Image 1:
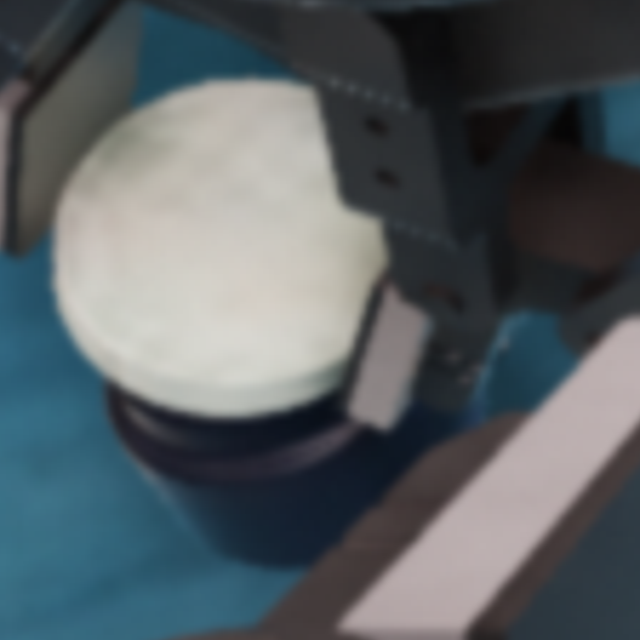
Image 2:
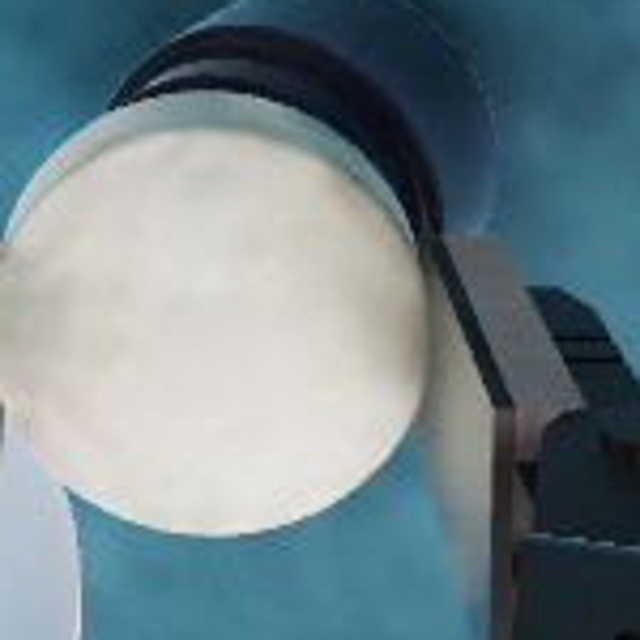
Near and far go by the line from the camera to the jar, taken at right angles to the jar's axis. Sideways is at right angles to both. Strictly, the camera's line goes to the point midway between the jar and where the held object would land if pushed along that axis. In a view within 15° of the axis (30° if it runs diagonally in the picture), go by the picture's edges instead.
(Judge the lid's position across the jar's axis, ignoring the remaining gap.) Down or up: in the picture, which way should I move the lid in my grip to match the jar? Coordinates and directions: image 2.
up

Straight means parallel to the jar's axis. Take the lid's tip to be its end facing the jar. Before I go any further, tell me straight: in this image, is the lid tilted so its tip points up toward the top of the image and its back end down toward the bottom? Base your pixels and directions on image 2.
Yes

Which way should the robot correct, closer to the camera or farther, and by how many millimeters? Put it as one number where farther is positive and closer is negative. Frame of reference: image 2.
+2 mm

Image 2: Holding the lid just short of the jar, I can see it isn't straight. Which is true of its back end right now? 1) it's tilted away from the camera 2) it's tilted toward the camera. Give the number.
2

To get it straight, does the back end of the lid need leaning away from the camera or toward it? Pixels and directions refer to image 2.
Away from the camera
